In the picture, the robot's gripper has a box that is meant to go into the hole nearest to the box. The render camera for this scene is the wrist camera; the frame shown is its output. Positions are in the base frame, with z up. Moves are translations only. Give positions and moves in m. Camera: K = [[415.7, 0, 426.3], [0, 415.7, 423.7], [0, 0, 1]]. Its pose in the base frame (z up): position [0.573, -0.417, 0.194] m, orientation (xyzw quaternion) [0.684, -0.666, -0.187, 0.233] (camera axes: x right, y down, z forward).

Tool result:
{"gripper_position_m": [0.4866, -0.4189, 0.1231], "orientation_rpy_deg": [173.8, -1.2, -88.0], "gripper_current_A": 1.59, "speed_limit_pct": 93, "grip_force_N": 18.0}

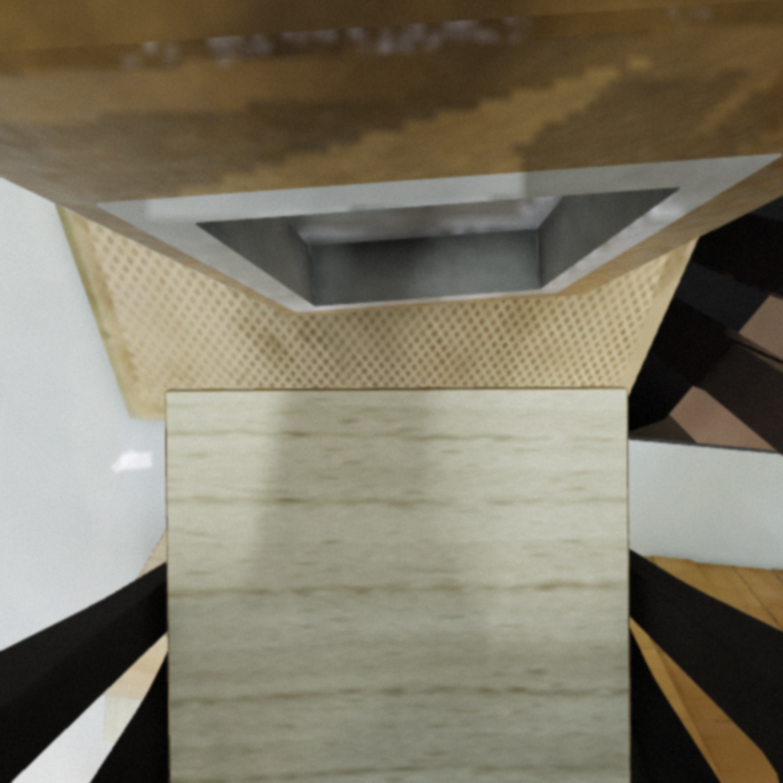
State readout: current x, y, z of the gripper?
[0.4866, -0.4189, 0.1231]

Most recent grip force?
18.0 N
